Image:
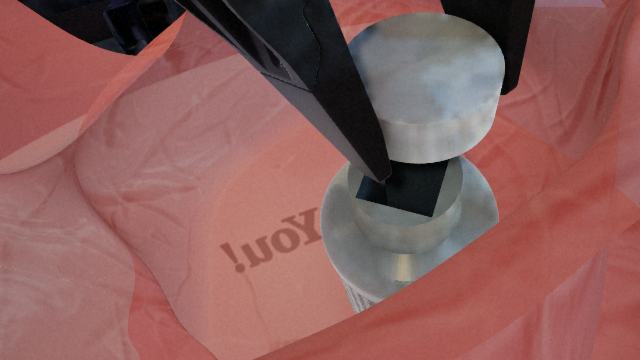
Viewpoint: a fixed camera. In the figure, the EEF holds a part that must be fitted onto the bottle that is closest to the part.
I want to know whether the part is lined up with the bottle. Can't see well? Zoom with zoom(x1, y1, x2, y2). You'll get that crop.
zoom(270, 20, 600, 350)
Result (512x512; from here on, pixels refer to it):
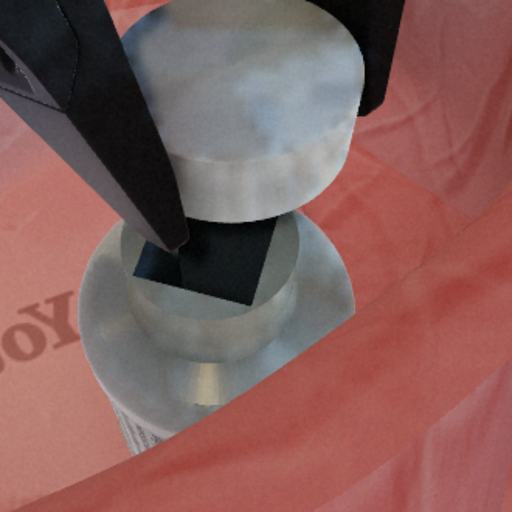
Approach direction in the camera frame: [0.17, 0.49, 0.85]
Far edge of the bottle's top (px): [206, 166]
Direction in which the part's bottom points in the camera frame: [0.13, 0.57, 0.81]
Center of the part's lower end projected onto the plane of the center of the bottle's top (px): [229, 170]

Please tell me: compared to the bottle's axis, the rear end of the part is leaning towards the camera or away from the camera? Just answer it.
Away
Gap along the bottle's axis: 12 mm
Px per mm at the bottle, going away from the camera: 4.9
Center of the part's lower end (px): [228, 130]

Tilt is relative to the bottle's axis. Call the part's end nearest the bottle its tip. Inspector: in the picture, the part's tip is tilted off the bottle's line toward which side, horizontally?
Left

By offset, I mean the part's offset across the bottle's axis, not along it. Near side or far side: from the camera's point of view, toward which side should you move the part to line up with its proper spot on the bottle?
Near side

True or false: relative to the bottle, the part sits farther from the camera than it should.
True
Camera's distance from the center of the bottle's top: 13.4 cm
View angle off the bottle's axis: 30°
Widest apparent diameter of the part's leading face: 236 px
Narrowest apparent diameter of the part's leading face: 169 px
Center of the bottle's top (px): [207, 238]
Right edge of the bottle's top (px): [299, 236]
